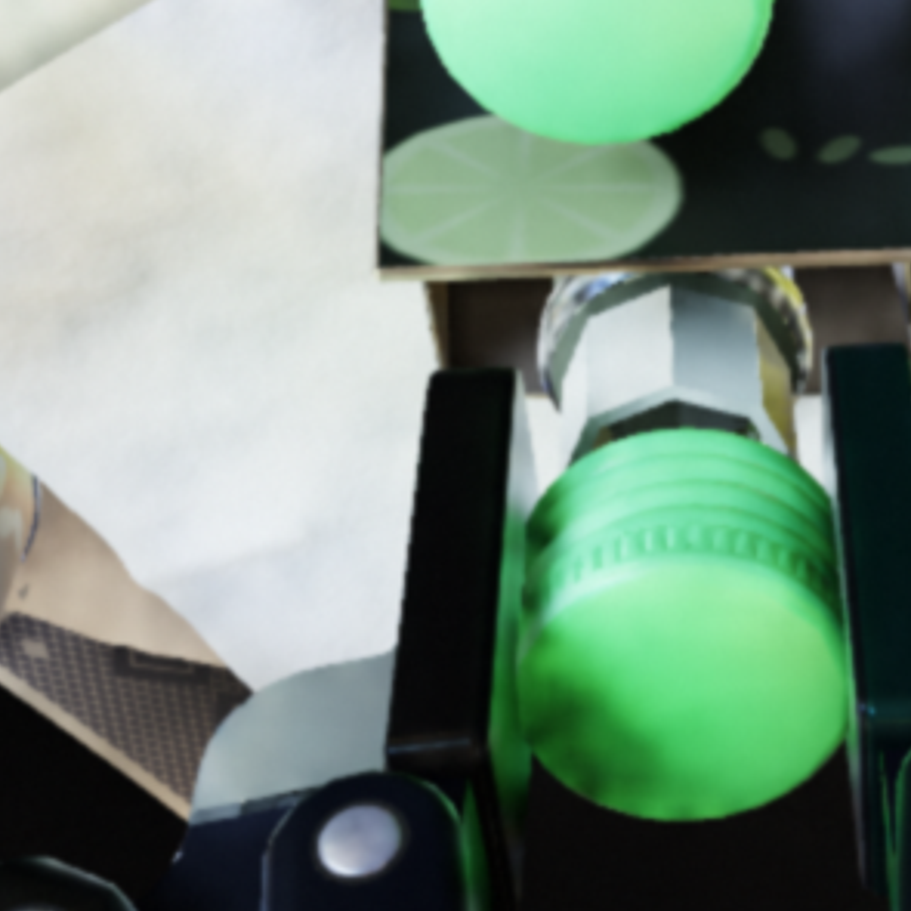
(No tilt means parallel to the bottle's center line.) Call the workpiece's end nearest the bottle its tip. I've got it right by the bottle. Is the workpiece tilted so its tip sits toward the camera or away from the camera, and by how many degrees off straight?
Tip away from the camera, 5°
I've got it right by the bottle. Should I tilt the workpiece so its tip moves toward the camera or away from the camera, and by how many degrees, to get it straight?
Tip toward the camera, 5°
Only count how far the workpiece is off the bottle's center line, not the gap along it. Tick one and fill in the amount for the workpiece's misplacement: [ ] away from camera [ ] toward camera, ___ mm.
Toward camera, 4 mm
